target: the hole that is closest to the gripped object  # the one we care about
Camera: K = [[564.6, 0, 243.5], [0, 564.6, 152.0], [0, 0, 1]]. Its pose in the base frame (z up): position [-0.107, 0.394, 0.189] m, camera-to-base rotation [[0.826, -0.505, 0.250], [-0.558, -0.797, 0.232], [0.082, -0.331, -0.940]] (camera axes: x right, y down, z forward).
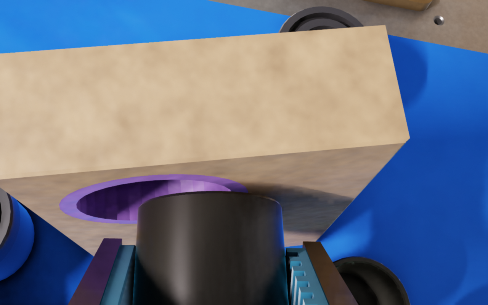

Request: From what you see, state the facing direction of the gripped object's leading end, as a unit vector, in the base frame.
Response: [0.53, 0.84, 0.02]
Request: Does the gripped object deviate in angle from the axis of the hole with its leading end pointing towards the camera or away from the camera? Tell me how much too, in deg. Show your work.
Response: If it were straight, the gripped object would be seen about 76° from end-on
It's seen about 77° from end-on
Its tail end leans 77 - 76 = 1° away from the camera, so its leading end points towards the camera
Answer: 1° towards
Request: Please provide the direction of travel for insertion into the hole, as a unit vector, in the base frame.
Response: [0.47, 0.88, 0.00]
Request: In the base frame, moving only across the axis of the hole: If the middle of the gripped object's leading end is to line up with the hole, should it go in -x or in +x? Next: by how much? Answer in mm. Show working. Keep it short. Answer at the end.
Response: Move right ≈ -10.8 mm, along [0.88, -0.47, 0.00]
Move away from the camera ≈ 0.5 mm, along [0.00, 0.00, -1.00]
x: -10.8 × 0.88 + 0.5 × 0.0 = -9.5 mm
Answer: 9.5 mm -x
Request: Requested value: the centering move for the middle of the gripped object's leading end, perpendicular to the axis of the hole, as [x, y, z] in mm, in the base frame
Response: [-9.6, 5.1, -0.4]
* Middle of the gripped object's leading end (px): (210, 208)
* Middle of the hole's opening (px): (156, 202)
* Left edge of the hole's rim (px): (77, 209)
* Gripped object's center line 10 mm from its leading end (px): (210, 257)
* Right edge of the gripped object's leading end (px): (280, 207)
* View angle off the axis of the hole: 75°
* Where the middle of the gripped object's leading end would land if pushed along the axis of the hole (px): (209, 197)
